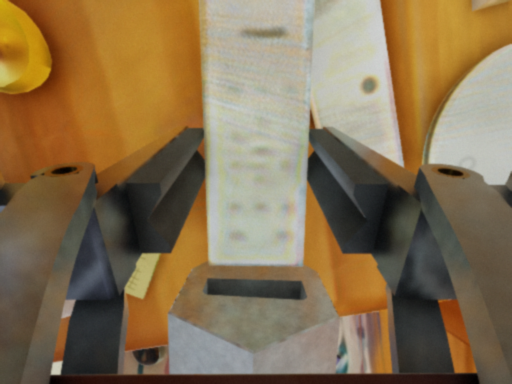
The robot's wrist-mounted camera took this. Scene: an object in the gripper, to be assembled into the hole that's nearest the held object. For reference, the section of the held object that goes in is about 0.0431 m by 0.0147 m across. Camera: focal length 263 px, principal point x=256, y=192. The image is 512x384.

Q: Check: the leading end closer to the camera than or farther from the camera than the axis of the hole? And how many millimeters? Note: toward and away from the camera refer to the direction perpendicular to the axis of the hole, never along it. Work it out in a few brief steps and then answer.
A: Leading end at x=255, y=261, hole at x=254, y=288
Gap along the axis ≈ 8.8 mm
Pushed straight in, it lands at x=255, y=279
Its miss has a component of 8.9 px farther from the camera
Scale that way ≈ 1.11 px/mm
Offset = 8.9 / 1.11 = 8.0 mm
Final answer: farther, 8.0 mm
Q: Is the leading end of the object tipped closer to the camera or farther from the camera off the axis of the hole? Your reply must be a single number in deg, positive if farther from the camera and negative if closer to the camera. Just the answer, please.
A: 0
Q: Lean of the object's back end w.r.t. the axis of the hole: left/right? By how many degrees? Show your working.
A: Leading end at x=255, y=261
50 mm back along its center line: x=256, y=153
If it were straight, that would be at x=258, y=153
The difference has a component of 2.5 px left
At about 2.3 px/mm, that's 2.5 / 2.3 = 1.1 mm
Its back end leans asin(1.1 / 50) = 1° that way, so its leading end points right
Final answer: left, 1°
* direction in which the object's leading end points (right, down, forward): [-0.01, 0.99, 0.16]
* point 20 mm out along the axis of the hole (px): x=255, y=245
